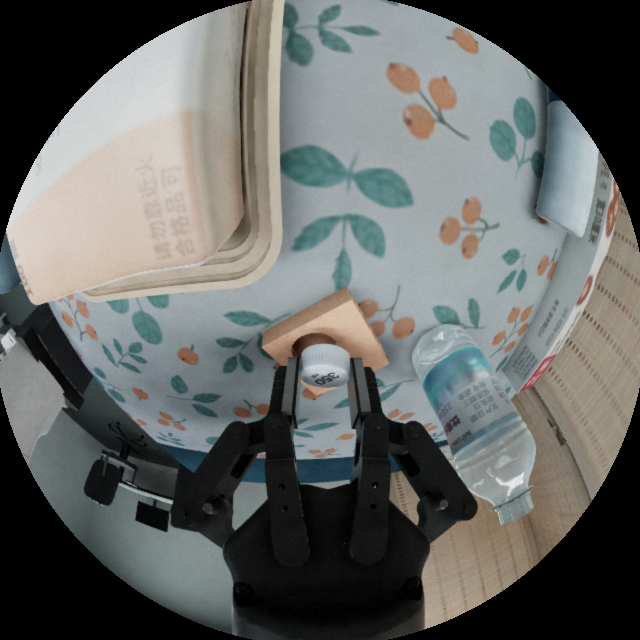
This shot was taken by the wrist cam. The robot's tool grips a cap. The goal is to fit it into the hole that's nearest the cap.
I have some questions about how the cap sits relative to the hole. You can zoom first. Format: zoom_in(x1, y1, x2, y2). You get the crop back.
zoom_in(230, 270, 360, 400)
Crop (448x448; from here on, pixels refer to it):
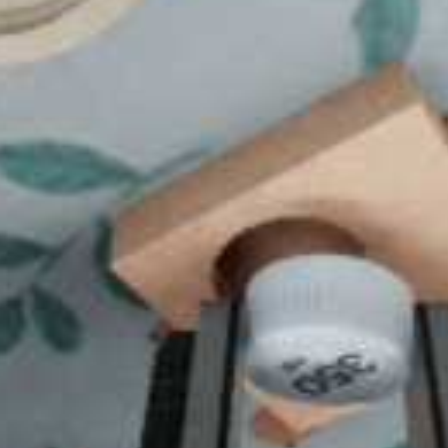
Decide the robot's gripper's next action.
Swing the cap's tail end 10° right and 11° towards the camera, pivoting on its leading end. Move the cap 6.6 mm left and 9.2 mm away from the camera. Then push it straight in.
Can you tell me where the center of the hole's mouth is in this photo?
x=291, y=277
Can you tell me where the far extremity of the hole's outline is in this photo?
x=299, y=329
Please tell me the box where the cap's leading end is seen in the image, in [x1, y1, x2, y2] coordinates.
[246, 253, 413, 340]
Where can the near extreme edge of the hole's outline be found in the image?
x=283, y=217
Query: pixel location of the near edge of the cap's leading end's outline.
x=322, y=253
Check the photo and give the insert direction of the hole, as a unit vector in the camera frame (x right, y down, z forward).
[-0.09, -0.60, 0.79]
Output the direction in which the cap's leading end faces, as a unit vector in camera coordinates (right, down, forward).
[0.07, -0.75, 0.65]
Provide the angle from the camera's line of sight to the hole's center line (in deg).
45°
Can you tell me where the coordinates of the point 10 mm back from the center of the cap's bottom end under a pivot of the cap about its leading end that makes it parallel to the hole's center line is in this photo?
x=335, y=343
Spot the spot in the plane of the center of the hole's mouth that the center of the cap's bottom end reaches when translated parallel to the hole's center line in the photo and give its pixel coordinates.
x=321, y=240
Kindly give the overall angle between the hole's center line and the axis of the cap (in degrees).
15°
